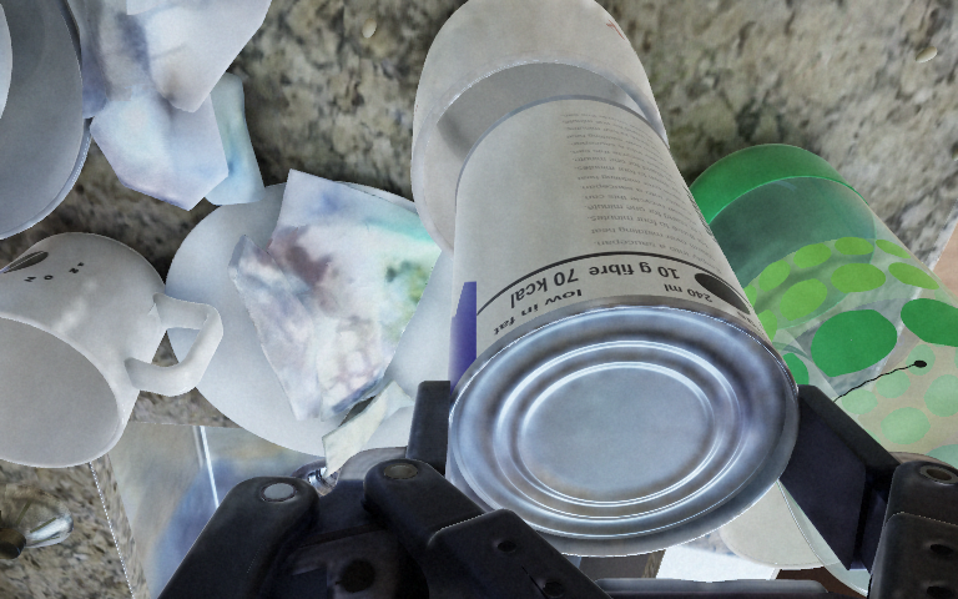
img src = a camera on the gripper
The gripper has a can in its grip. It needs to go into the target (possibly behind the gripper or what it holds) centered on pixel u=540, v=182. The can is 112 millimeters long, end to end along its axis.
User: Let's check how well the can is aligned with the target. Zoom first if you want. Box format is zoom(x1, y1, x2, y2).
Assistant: zoom(250, 0, 840, 590)
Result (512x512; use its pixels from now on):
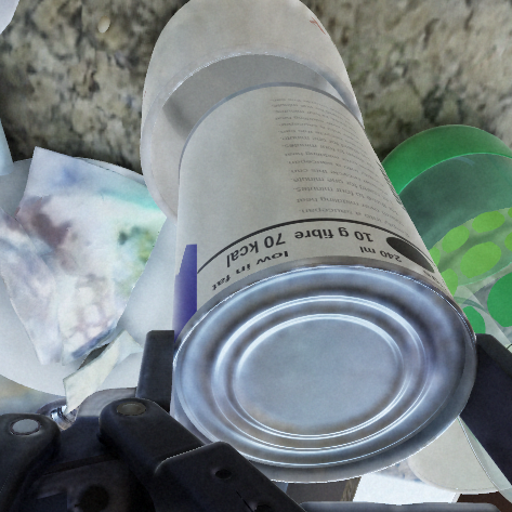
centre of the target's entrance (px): (252, 158)
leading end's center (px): (274, 175)
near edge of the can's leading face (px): (260, 83)
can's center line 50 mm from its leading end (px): (289, 246)
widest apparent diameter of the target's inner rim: 210 px
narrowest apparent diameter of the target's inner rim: 189 px
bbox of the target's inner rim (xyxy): [148, 56, 357, 245]
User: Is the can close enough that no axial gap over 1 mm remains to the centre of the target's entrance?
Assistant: no
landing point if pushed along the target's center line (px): (273, 168)
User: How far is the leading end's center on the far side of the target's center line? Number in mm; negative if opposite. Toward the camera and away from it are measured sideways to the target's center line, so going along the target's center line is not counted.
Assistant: 6.0
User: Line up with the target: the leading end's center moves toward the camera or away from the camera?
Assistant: toward
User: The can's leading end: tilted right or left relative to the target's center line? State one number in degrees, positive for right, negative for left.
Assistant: -1
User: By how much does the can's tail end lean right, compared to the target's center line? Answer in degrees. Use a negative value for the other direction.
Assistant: 1
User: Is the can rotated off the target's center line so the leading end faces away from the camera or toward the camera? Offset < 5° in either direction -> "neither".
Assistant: neither
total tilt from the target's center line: 1°
